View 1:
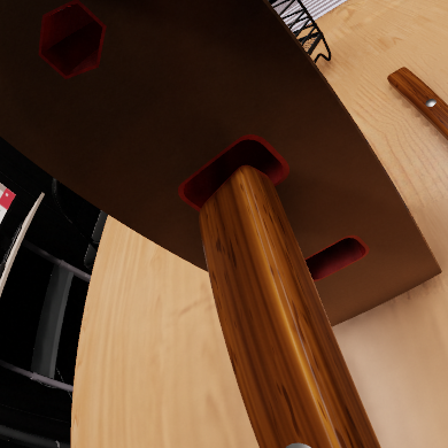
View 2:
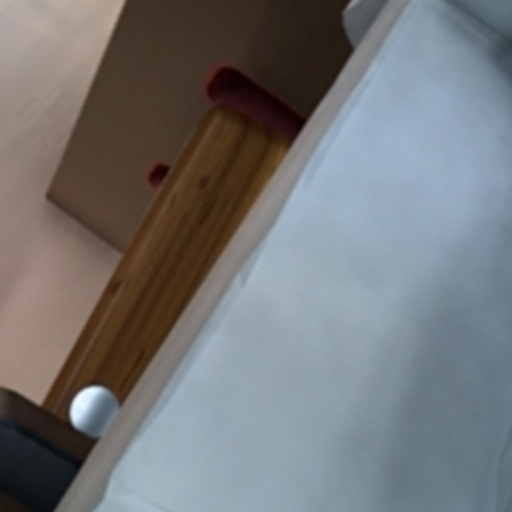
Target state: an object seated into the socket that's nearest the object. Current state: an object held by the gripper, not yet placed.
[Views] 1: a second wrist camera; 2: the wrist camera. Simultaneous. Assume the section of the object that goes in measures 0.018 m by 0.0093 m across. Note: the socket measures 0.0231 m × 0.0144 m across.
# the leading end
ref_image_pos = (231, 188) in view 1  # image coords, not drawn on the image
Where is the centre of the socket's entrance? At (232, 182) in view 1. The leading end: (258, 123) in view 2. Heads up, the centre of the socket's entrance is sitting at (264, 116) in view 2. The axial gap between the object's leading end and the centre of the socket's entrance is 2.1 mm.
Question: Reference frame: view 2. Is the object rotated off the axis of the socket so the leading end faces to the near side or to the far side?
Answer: Near side
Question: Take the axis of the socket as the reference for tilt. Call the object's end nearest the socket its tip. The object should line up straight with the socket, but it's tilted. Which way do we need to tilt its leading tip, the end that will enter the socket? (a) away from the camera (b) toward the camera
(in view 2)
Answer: a
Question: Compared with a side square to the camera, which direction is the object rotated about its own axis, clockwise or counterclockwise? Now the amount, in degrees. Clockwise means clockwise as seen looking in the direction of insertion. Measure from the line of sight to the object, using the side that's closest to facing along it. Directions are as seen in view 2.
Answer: Counterclockwise, 2 degrees
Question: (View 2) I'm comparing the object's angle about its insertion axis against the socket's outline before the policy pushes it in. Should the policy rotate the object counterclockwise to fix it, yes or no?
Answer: No.
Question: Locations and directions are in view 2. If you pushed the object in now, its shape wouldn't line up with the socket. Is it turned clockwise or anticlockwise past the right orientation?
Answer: It's turned anticlockwise past it.
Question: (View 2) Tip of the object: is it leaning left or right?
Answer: Left.
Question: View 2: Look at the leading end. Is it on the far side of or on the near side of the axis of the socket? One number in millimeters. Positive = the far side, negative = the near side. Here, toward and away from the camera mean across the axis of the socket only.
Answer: 0
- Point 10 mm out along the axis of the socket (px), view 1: (234, 213)
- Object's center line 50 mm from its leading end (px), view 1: (307, 424)
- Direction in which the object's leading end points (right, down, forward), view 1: [-0.33, -0.68, 0.65]
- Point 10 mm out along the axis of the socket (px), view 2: (235, 157)
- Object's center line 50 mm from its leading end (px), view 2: (113, 382)
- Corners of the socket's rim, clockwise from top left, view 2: (224, 59), (333, 140), (302, 170), (200, 95)
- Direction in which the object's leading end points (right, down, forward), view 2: [0.46, -0.80, 0.38]
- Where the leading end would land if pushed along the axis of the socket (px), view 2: (264, 115)
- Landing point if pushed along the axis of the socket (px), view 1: (230, 181)
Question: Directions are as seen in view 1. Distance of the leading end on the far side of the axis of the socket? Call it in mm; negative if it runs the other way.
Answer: 0
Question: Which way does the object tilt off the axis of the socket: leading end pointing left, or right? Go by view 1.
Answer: Left
